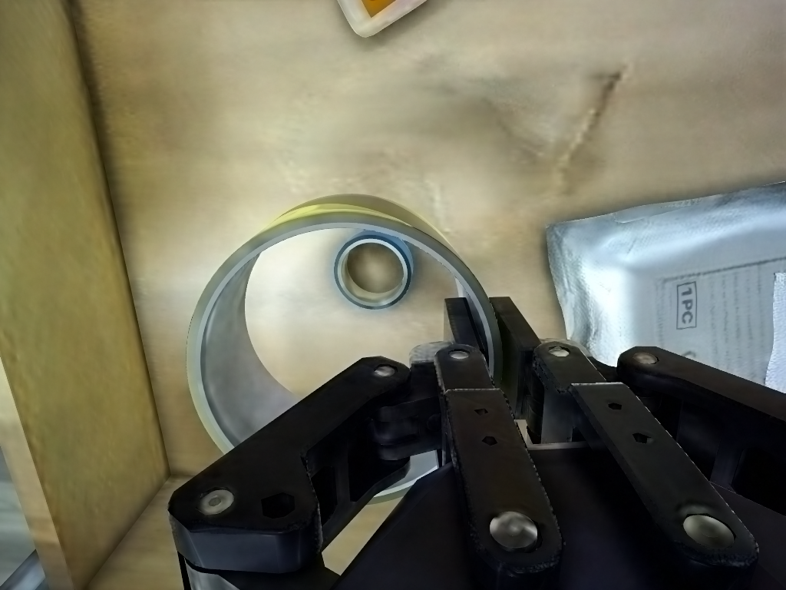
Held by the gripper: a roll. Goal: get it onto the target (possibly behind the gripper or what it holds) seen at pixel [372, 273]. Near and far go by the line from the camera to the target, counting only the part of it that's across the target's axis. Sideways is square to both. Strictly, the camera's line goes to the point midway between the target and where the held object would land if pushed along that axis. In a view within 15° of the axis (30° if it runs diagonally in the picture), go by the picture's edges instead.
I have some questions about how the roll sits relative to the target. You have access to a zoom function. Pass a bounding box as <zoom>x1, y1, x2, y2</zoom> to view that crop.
<zoom>190, 80, 520, 410</zoom>
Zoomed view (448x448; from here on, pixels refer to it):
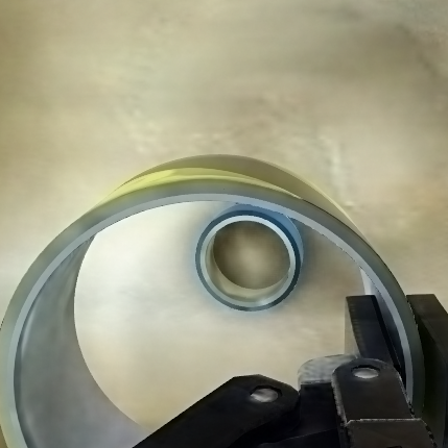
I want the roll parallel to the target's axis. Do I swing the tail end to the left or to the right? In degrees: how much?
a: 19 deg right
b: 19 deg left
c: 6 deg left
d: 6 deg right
c
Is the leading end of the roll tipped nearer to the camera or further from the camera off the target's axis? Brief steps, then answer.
If it were straight, the roll would be seen about 25° from end-on
It's seen about 17° from end-on
Its tail end leans 25 - 17 = 8° nearer to the camera, so its leading end points further from the camera
Answer: further
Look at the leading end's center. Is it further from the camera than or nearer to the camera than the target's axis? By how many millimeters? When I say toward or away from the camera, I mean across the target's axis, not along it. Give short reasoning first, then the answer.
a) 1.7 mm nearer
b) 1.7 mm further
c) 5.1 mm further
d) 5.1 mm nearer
Leading end at (221,316), target at (247,262)
Gap along the axis ≈ 43.0 mm
Pushed straight on, it lands at (246,267)
Its miss has a component of 4.8 px further from the camera
Scale that way ≈ 2.9 px/mm
Offset = 4.8 / 2.9 = 1.7 mm
Answer: b
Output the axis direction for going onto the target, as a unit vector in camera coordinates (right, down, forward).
[0.12, -0.34, 0.93]
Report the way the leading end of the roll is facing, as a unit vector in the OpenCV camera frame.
[-0.04, -0.26, 0.96]
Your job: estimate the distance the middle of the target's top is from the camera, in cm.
23.6 cm
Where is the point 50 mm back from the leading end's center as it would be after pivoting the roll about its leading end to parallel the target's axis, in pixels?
(175,408)
